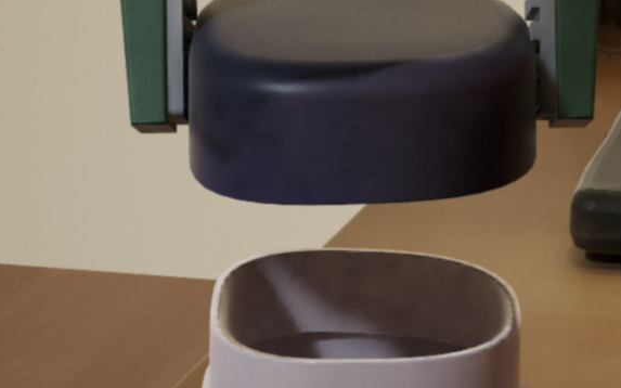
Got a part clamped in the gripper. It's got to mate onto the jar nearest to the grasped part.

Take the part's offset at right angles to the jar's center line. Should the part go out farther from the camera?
No
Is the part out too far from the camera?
Yes
